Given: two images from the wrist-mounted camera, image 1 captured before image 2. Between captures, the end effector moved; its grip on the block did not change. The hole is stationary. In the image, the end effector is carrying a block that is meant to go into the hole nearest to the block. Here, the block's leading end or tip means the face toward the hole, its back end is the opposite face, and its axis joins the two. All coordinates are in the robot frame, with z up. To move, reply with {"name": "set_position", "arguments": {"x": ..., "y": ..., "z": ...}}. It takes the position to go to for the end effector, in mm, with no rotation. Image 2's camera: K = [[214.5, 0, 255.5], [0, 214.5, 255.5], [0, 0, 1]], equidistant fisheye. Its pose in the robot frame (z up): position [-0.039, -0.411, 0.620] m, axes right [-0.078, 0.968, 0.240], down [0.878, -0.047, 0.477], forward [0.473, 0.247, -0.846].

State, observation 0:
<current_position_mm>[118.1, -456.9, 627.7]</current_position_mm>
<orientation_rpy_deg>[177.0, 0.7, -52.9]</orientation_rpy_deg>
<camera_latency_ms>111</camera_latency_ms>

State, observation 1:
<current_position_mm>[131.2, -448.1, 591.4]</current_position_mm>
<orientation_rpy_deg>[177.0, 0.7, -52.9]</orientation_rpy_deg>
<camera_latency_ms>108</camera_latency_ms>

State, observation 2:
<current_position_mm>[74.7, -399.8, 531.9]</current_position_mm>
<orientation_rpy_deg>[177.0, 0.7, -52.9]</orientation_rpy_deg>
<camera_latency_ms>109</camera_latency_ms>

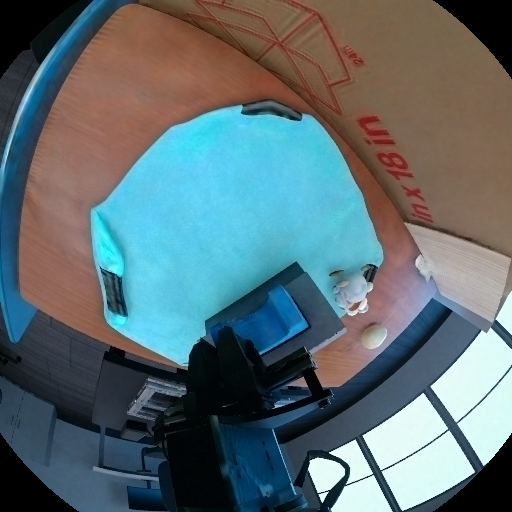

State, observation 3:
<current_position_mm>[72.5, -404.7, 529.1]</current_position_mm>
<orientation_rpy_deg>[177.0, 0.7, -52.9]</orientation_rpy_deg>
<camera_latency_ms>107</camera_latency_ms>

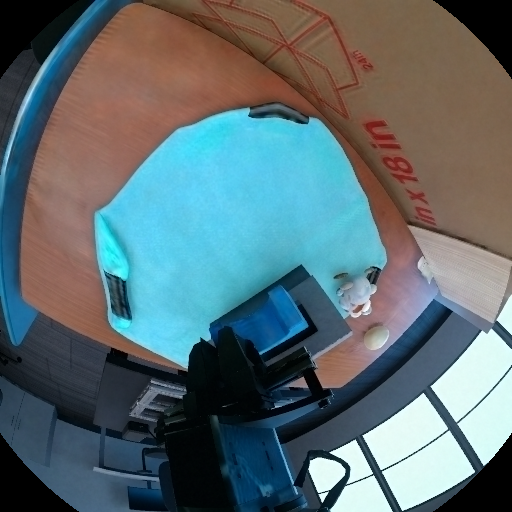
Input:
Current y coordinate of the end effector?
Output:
-404.7 mm
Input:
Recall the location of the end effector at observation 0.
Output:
[118.1, -456.9, 627.7]
